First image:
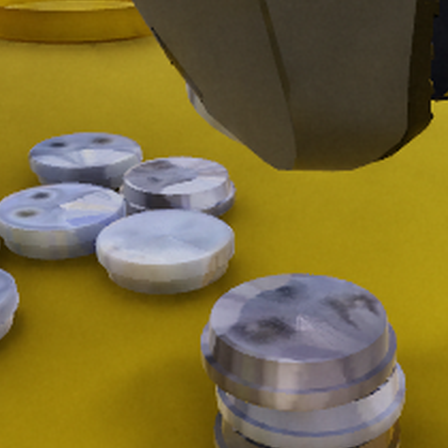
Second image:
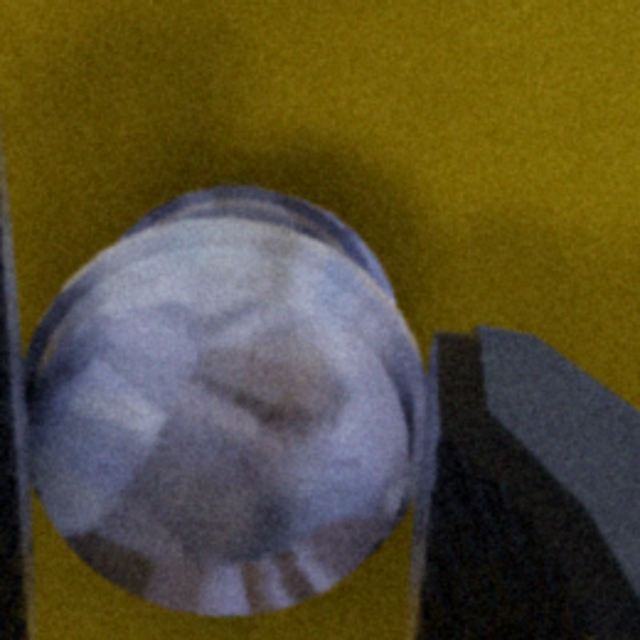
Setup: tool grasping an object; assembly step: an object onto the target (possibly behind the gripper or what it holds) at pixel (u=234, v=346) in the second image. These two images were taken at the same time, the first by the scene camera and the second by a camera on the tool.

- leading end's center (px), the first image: (302, 98)
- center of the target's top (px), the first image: (299, 314)
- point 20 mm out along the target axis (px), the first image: (299, 167)
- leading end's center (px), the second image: (225, 407)
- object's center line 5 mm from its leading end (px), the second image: (219, 442)
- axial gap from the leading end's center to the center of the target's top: 28.1 mm
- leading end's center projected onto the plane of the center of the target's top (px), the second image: (237, 347)
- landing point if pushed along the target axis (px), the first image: (301, 313)

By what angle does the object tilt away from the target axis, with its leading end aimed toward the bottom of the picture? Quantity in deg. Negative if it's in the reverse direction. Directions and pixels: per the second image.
-15

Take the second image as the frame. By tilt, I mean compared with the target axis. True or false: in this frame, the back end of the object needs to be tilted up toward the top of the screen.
True

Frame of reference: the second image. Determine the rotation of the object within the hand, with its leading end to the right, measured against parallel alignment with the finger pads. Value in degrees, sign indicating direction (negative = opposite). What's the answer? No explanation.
+4

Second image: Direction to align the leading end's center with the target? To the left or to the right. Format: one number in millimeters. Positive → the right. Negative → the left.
-0.3

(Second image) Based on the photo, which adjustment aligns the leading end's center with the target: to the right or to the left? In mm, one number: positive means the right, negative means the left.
-0.3

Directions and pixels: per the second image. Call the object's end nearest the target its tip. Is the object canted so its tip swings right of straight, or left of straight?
Right

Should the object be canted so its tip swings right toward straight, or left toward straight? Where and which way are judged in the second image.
Left

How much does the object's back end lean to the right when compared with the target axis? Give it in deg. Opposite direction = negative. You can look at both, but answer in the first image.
+6

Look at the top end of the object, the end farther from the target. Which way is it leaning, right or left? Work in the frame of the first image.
Right

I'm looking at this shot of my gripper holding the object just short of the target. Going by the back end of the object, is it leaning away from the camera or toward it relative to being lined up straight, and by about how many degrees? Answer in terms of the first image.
Toward the camera, 14°
